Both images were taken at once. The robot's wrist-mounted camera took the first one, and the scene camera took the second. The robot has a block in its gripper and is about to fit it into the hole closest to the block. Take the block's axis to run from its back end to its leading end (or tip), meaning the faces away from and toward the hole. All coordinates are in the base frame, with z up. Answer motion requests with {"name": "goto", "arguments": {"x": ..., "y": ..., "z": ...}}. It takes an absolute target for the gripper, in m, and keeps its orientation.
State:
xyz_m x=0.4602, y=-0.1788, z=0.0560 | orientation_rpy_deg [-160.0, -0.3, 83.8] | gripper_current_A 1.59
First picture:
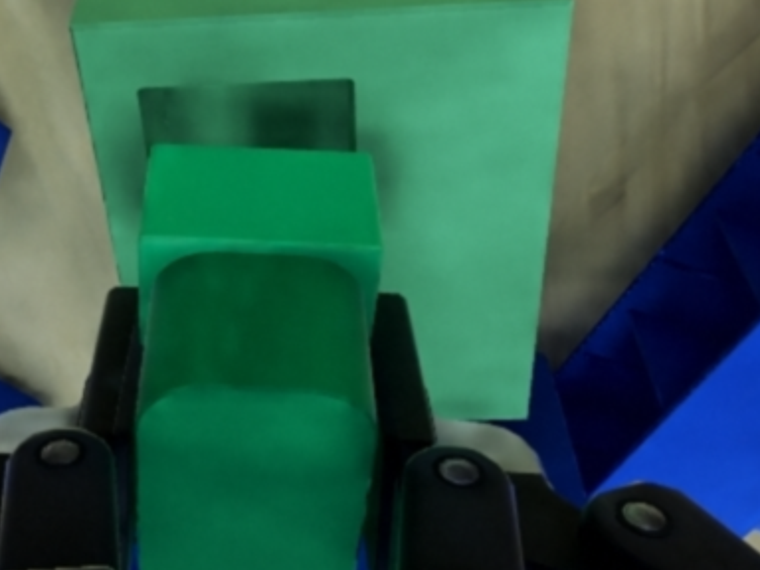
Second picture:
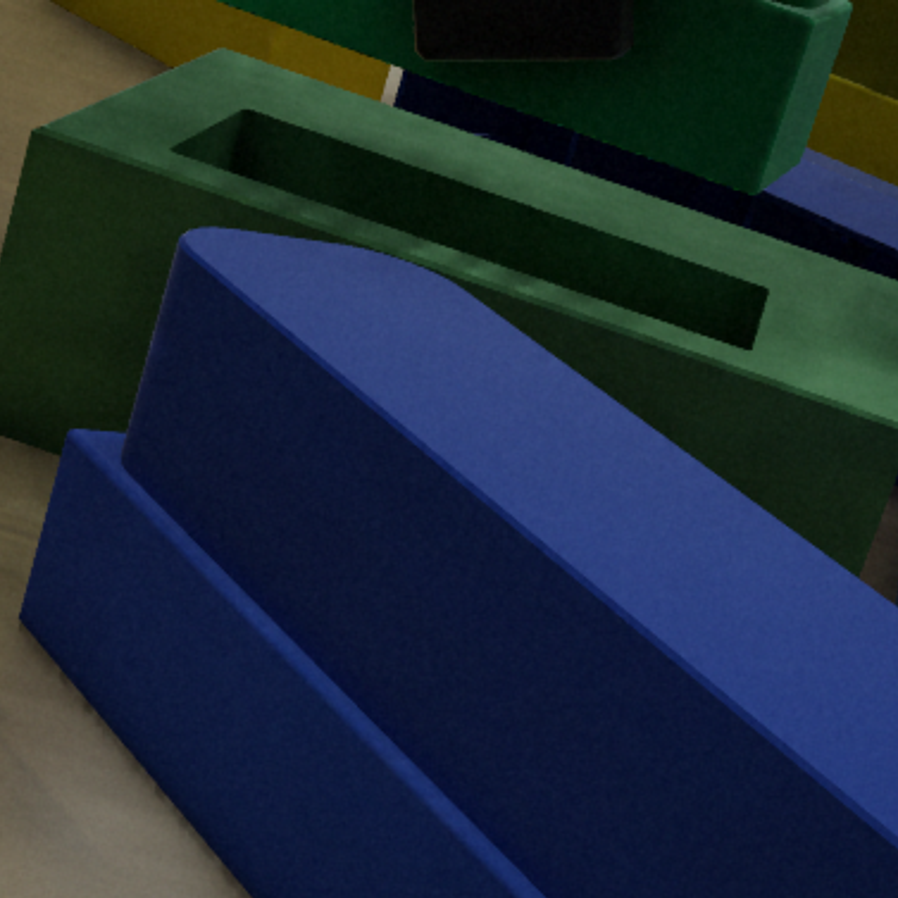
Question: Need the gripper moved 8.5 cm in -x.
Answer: {"name": "goto", "arguments": {"x": 0.3752, "y": -0.1788, "z": 0.0560}}
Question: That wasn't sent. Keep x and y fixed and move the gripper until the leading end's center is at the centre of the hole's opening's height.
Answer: {"name": "goto", "arguments": {"x": 0.4602, "y": -0.1788, "z": 0.0399}}
